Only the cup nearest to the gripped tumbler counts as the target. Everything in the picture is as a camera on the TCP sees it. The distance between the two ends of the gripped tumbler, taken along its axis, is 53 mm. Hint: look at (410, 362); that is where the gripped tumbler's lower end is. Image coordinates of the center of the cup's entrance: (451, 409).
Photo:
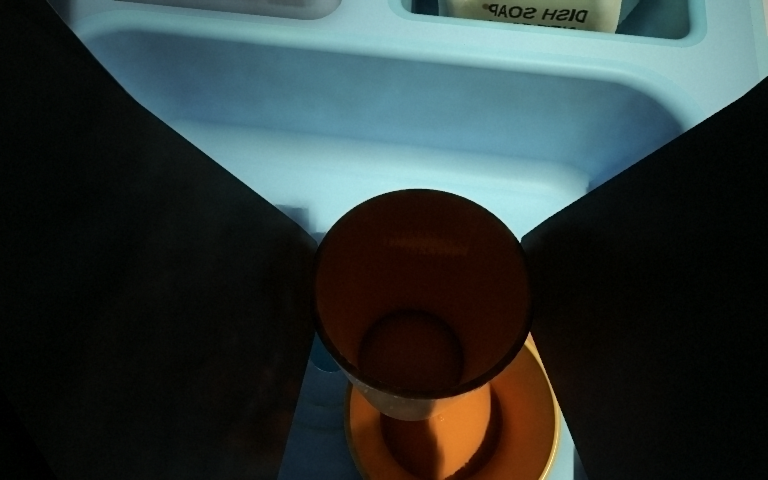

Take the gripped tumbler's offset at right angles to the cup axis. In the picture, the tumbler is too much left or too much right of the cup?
Too much left
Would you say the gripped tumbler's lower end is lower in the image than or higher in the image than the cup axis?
higher
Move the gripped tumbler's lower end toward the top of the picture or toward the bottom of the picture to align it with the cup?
down
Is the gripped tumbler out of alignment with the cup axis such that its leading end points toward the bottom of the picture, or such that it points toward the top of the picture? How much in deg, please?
down, 7.5°
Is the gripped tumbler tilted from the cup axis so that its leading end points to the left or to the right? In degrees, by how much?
left, 1.3°
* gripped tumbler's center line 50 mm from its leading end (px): (420, 288)
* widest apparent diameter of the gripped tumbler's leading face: 115 px
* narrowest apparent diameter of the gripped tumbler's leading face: 112 px
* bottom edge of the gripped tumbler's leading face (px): (411, 421)
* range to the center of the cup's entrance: 15.3 cm
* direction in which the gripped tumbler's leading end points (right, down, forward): [0.00, 0.47, 0.88]
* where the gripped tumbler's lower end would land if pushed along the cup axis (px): (409, 365)
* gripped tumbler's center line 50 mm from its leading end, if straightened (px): (415, 323)
